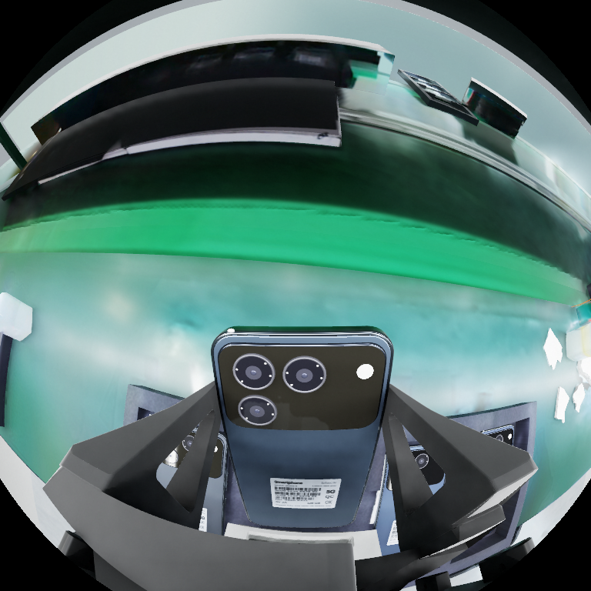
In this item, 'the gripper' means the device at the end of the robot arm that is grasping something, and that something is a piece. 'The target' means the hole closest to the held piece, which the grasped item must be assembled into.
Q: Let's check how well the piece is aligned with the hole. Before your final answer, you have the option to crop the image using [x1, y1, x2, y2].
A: [90, 230, 450, 590]
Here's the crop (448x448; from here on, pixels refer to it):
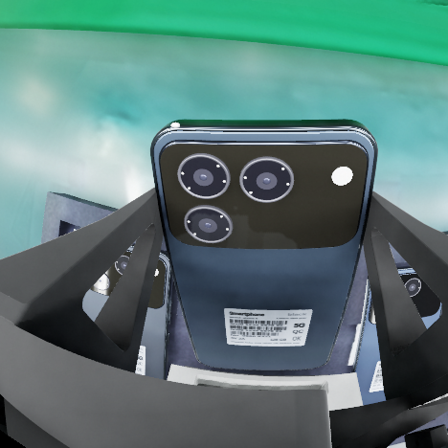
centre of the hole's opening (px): [262, 388]
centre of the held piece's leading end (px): [263, 365]
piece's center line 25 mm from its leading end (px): [263, 348]
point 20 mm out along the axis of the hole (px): [266, 378]
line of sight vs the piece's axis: 25.5 degrees
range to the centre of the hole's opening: 21.2 cm
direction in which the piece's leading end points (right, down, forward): [0.02, 0.99, 0.17]
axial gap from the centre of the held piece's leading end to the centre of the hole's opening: 7.3 mm
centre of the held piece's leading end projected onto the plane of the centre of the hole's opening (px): [262, 369]
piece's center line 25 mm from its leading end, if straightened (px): [268, 349]
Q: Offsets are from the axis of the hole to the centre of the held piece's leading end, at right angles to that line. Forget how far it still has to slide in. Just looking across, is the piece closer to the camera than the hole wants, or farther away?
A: farther away
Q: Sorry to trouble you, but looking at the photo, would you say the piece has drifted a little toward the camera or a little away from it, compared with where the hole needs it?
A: away
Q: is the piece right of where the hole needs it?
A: no
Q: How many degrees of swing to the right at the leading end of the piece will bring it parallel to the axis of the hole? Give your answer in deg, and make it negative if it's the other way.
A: -6.9
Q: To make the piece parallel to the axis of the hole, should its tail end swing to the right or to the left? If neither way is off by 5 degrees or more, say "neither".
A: right
